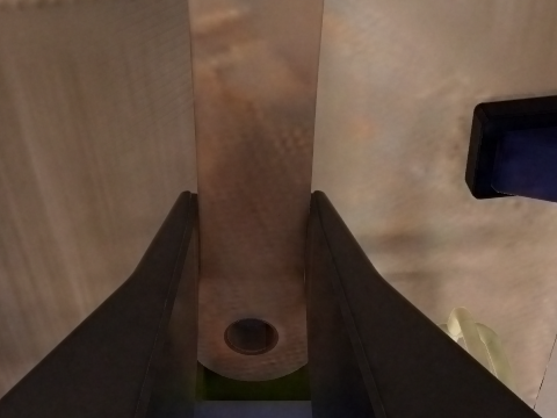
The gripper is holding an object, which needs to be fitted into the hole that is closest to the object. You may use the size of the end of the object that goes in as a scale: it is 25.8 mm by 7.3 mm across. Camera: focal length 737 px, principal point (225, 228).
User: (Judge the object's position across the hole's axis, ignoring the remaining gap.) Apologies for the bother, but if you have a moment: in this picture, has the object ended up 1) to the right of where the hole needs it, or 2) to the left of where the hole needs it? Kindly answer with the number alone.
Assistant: 2
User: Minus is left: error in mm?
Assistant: -4.3 mm
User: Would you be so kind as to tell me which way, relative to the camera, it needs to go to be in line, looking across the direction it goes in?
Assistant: Toward the camera
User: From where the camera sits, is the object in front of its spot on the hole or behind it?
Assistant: behind
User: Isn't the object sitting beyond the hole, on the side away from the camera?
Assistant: Yes
